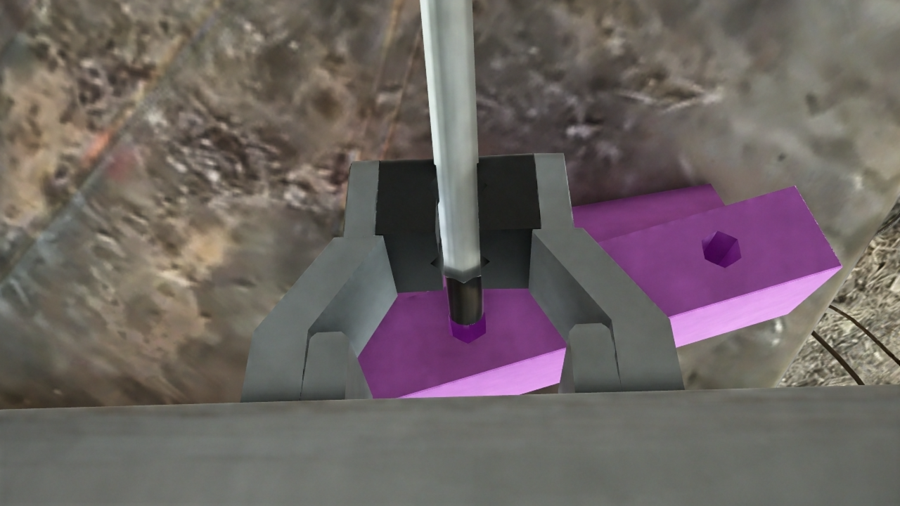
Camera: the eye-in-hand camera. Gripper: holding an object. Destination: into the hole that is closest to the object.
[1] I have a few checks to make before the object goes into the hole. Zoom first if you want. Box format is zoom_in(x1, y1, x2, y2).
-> zoom_in(310, 160, 650, 500)
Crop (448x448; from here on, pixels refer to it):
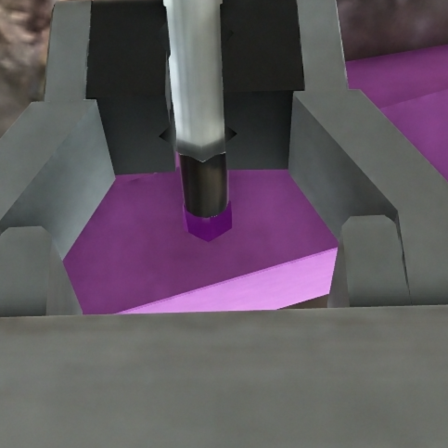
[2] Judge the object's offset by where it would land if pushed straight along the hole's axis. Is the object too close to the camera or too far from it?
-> Too close
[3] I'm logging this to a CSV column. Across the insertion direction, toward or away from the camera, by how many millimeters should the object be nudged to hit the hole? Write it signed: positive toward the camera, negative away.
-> -7.6
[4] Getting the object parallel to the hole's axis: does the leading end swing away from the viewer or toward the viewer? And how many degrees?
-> 27° away
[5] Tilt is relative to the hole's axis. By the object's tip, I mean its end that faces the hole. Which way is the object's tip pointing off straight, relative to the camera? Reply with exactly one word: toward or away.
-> toward
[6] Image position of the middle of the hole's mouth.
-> (207, 215)
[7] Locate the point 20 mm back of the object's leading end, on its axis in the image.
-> (199, 102)
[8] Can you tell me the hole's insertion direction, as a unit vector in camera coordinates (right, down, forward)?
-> [0.06, 0.41, 0.91]
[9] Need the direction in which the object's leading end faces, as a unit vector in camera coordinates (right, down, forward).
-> [0.06, 0.78, 0.62]
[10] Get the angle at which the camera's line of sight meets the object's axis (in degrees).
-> 46
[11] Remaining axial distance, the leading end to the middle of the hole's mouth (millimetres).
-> 26.6 mm
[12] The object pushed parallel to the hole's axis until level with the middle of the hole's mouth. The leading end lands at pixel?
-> (212, 255)
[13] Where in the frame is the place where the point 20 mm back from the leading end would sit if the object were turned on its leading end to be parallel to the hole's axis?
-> (200, 157)
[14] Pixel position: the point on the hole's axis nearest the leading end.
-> (200, 160)
